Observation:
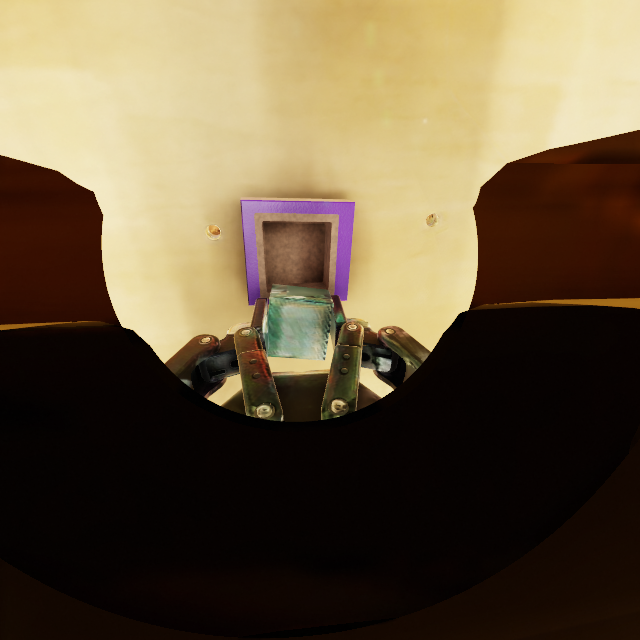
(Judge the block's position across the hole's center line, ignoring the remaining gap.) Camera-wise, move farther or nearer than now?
Nearer
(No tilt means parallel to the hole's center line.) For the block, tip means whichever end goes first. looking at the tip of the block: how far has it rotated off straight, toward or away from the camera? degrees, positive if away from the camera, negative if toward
+4°
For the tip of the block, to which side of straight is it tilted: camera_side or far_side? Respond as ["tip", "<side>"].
["tip", "far_side"]
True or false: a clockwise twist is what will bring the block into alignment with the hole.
False
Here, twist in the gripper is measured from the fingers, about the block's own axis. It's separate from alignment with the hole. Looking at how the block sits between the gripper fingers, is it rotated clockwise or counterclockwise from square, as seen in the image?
Clockwise
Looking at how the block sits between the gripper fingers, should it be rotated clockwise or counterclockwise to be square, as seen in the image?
Counterclockwise
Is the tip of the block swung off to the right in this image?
Yes.
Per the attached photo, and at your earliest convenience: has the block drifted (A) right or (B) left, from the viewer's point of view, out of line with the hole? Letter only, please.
B
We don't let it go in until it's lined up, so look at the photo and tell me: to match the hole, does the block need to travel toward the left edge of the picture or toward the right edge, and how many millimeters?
Toward the right edge, 14.2 mm
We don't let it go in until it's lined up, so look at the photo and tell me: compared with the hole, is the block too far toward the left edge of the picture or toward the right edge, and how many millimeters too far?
Toward the left edge, 14.2 mm
